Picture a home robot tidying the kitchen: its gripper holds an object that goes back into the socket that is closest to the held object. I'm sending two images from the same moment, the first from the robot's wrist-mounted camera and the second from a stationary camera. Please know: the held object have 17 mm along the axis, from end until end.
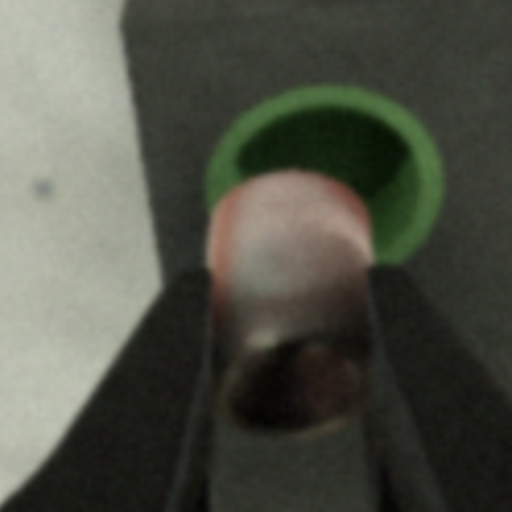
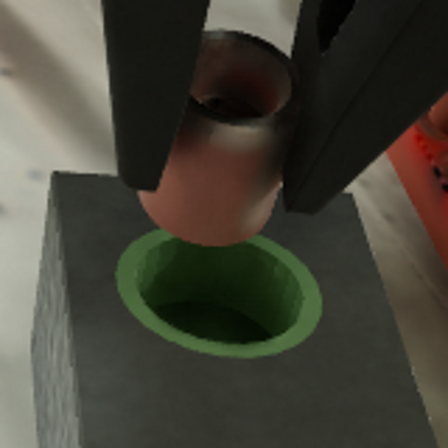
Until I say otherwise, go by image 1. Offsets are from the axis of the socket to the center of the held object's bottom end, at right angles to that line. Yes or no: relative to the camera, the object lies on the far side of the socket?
No
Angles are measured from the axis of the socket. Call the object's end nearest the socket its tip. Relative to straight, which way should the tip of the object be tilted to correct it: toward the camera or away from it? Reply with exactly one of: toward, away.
away
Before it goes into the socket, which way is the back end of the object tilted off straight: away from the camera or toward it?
The back end is tilted 12.5° away from the camera.
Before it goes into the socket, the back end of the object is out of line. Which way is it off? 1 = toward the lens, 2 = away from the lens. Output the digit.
2
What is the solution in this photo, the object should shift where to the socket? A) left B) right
B
